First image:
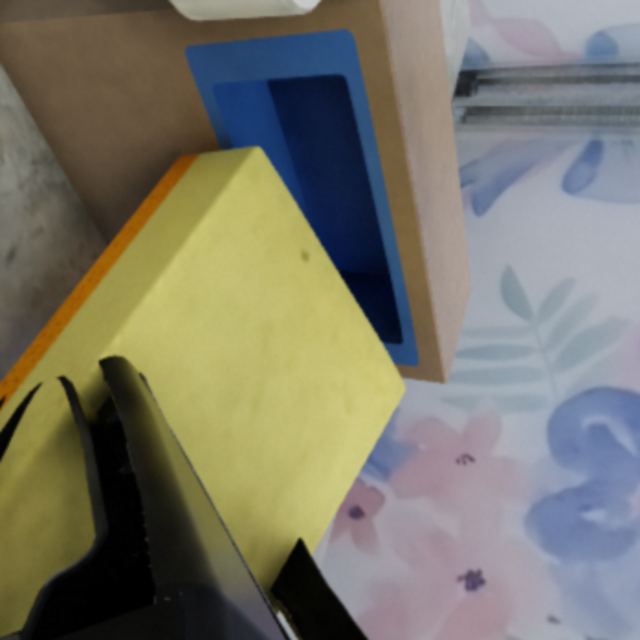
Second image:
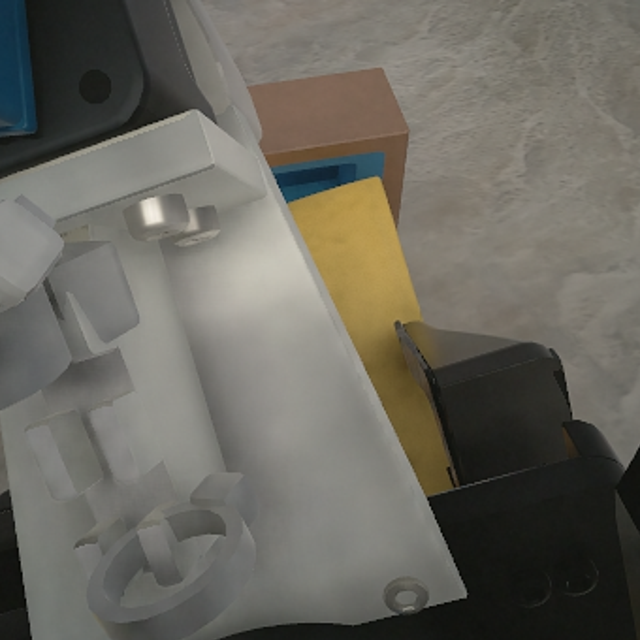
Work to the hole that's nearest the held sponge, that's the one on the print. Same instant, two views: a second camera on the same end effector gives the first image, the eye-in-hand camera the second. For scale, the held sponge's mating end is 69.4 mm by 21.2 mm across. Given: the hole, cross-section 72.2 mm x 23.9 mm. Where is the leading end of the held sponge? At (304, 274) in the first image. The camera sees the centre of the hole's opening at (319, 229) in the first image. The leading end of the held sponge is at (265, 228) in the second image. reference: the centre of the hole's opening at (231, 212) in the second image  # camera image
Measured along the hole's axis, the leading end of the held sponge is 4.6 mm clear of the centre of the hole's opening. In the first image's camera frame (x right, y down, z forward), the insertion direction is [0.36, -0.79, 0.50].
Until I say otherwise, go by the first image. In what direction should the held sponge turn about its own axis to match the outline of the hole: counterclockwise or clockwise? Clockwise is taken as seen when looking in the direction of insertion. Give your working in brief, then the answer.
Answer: Across its leading end, its midline runs from (219, 144) to (371, 377)
Matched to the hole, that would run from (257, 148) to (338, 367)
So it's rolled about 14° counterclockwise
Answer: clockwise
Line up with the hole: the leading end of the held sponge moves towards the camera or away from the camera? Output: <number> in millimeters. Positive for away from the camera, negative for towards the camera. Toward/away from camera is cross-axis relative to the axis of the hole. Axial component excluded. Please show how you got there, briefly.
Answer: The first image: leading end at (304, 274), hole at (319, 229)
The second image: leading end at (265, 228), hole at (231, 212)
Let g be the gap along the axis, d the offset away from the first image's camera, and s the offset to the right in the first image
s ≈ 0.4 mm
In the first image it looks 9.5 mm out along the axis: 0.78 g + 0.63 d = 9.5
In the second image it looks 8.6 mm across the axis (right is positive): 0.89 d + 0.46 s = 8.6
Solving: g = 4.5 mm, d = 9.5 mm
Answer: -9.5
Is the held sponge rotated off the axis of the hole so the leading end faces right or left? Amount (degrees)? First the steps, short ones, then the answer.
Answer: Leading end at (304, 274)
30 mm back along its center line: (225, 394)
If it were straight, that would be at (256, 400)
The difference has a component of 31.0 px left
At about 5.46 px/mm, that's 31.0 / 5.46 = 5.7 mm
Its back end leans asin(5.7 / 30) = 11° that way, so its leading end points right
Answer: right, 11 degrees
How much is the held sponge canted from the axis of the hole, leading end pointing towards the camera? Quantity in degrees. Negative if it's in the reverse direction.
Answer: 7
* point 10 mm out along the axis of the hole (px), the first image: (304, 268)
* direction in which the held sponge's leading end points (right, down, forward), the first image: [0.54, -0.76, 0.36]
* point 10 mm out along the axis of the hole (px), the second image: (236, 238)
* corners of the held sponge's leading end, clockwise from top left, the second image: (138, 249), (377, 171), (386, 208), (169, 278)
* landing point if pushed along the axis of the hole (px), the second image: (263, 217)
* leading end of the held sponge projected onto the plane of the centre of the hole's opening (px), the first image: (311, 257)
